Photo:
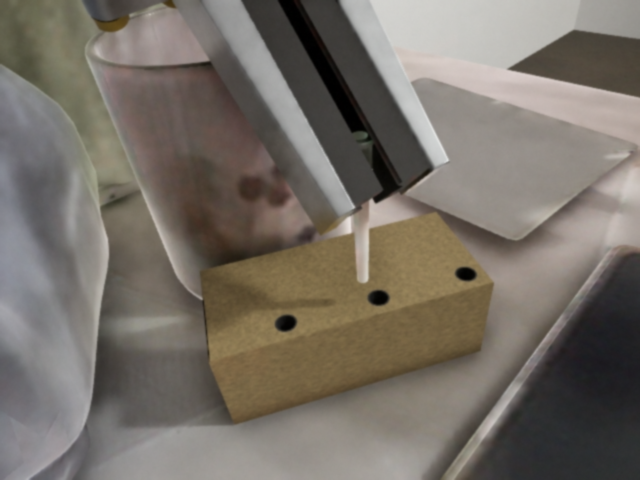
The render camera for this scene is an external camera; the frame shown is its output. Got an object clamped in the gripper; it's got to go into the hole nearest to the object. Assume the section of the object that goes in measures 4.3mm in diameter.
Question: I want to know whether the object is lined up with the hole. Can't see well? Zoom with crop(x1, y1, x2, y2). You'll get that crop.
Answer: crop(270, 160, 440, 330)
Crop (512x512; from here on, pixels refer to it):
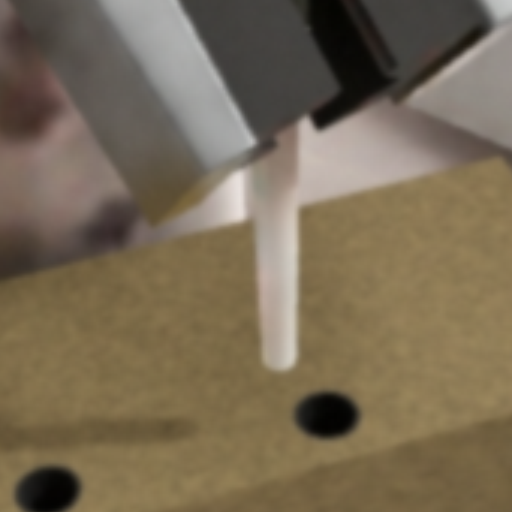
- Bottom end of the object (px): [279, 358]
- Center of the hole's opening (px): [326, 415]
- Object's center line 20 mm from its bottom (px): [272, 206]
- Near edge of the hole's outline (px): [328, 436]
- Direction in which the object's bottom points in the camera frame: [0.09, 0.74, 0.66]
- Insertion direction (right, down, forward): [0.10, 0.77, 0.64]
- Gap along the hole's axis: 9.4 mm
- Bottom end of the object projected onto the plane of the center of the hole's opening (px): [283, 423]
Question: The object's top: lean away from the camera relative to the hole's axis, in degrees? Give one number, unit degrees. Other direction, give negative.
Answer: -2
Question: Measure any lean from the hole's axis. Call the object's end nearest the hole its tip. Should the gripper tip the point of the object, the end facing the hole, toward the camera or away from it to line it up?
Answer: Toward the camera
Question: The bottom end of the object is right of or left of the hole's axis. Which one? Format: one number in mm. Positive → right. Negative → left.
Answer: -4.6
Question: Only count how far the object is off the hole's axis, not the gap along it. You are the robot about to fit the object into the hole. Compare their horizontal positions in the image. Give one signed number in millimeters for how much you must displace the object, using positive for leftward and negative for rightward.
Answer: -4.6 mm
